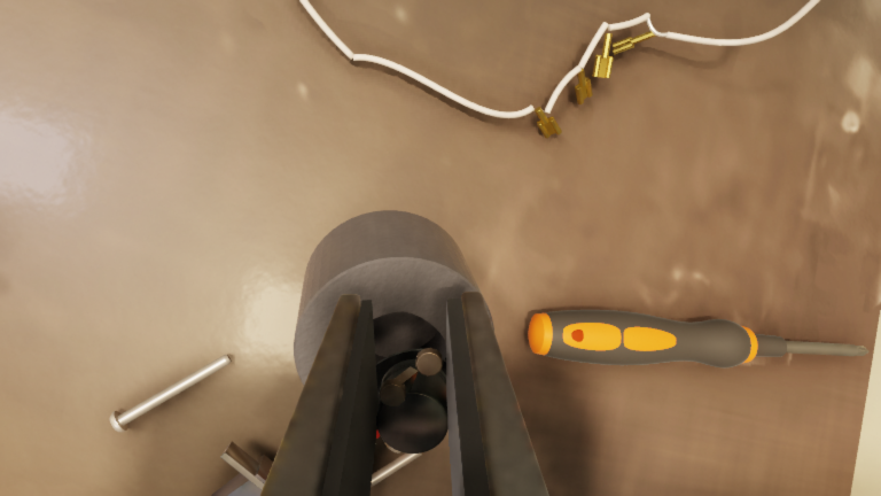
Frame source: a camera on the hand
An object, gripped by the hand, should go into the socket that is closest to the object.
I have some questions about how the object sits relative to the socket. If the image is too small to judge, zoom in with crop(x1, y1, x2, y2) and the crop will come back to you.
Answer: crop(310, 276, 530, 496)
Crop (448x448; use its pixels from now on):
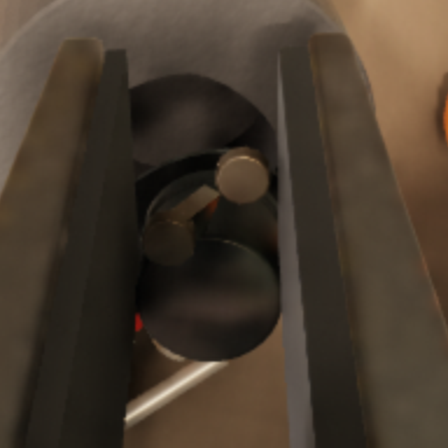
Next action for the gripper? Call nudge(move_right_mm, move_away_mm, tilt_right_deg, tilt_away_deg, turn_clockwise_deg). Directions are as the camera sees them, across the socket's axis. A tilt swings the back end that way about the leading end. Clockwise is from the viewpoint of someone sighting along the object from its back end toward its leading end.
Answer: nudge(-2.9, -3.0, 8, 8, 0)
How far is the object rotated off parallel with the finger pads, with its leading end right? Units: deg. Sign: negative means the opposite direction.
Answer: 2
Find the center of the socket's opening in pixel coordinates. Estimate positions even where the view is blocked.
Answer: x=177, y=151
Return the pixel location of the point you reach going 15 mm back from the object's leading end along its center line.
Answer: x=208, y=307
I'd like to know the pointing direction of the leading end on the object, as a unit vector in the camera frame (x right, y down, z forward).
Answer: [0.00, -0.29, 0.96]
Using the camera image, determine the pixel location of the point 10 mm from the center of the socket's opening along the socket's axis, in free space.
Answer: x=184, y=199
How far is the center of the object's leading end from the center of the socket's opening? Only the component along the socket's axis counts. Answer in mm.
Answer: 13 mm
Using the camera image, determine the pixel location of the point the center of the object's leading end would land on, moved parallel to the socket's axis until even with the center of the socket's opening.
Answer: x=204, y=167
